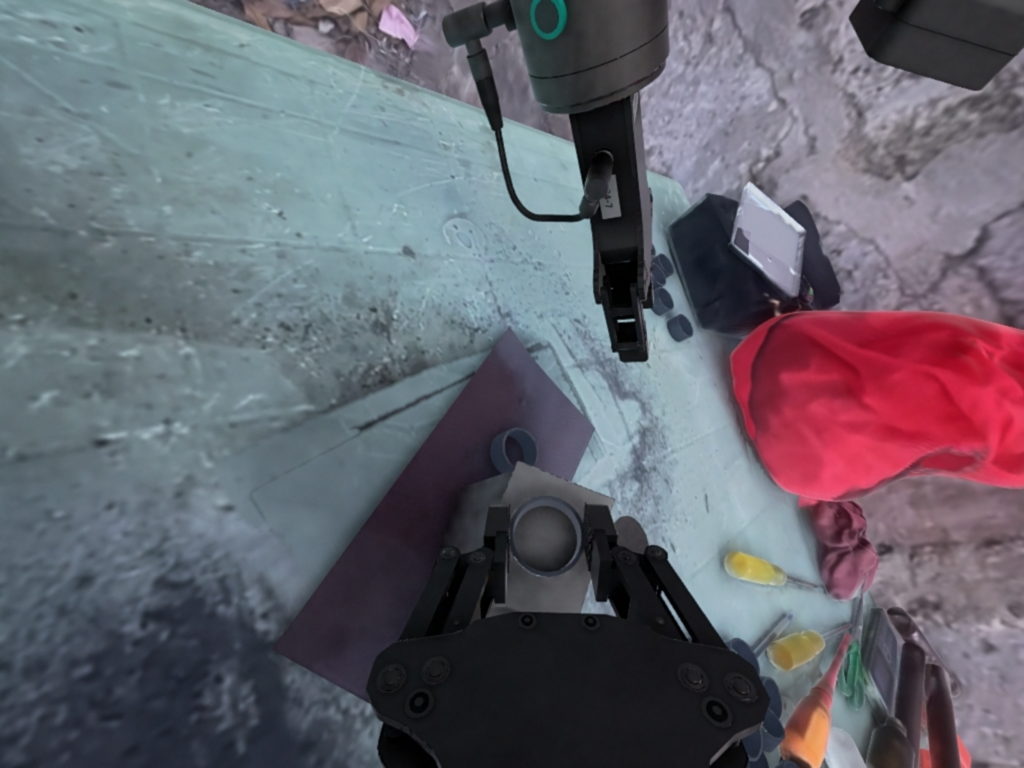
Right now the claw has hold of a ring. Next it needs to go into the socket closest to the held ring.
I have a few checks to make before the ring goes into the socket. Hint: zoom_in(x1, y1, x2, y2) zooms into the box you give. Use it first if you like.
zoom_in(470, 470, 620, 620)
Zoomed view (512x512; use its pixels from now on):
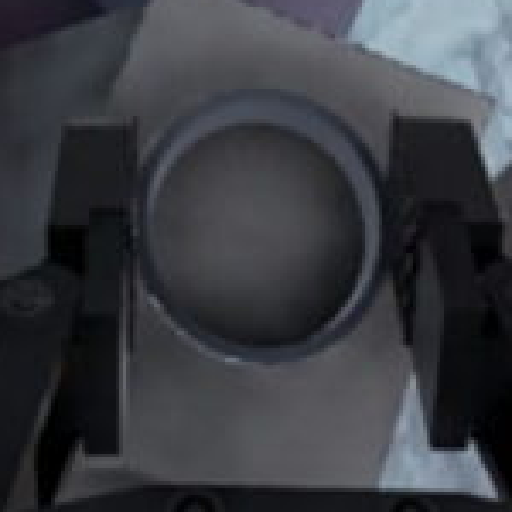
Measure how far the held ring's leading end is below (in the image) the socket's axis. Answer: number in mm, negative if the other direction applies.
+3
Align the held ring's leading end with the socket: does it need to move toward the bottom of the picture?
No
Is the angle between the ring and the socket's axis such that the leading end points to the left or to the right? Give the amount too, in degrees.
0 degrees
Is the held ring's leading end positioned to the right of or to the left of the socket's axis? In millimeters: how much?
0 mm
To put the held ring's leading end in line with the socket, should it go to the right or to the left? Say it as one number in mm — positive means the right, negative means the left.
0
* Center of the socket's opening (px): (251, 216)
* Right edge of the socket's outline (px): (377, 216)
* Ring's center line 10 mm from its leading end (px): (261, 224)
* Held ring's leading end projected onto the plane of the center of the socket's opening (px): (253, 240)
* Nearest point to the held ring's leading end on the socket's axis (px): (255, 207)
